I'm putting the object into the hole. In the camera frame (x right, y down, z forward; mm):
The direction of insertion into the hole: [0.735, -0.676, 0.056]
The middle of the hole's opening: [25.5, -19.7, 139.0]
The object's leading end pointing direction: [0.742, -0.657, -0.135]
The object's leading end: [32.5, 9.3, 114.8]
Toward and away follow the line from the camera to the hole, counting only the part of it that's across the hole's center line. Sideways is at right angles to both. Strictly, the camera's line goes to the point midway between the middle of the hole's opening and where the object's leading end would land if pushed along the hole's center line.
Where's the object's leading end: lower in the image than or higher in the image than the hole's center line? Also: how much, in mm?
29 mm lower

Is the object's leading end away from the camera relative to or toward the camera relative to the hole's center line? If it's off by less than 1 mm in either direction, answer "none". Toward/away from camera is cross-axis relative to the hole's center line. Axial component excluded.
Toward

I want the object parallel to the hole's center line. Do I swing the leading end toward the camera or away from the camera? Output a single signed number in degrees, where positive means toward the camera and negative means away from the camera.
-11
